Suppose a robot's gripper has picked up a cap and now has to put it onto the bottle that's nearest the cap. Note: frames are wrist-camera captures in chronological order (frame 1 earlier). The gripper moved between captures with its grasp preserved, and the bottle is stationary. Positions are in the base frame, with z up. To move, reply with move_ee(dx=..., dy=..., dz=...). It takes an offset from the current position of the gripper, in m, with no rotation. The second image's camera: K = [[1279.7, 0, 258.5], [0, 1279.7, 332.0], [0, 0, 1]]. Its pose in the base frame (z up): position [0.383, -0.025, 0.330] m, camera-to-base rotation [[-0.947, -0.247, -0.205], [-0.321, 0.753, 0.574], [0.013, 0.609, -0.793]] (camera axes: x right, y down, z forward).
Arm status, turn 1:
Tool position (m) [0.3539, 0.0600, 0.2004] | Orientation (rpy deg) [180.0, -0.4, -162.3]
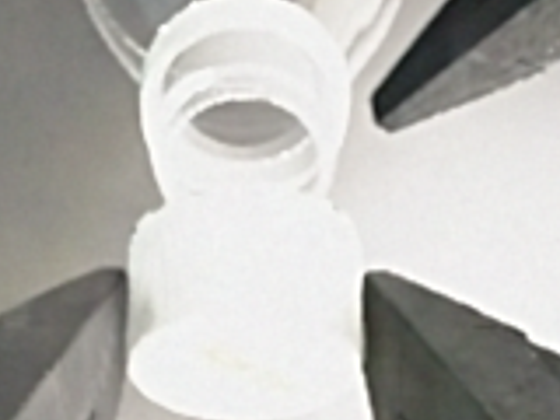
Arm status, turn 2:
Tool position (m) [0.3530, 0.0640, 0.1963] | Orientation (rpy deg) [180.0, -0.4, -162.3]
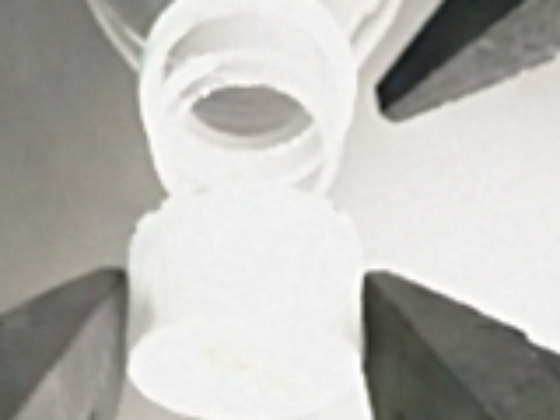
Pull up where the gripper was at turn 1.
[0.3539, 0.0600, 0.2004]

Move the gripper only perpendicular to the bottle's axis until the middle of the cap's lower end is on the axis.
move_ee(dx=0.0022, dy=-0.0076, dz=0.0000)

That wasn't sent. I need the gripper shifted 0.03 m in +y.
move_ee(dx=0.0000, dy=0.0300, dz=0.0000)
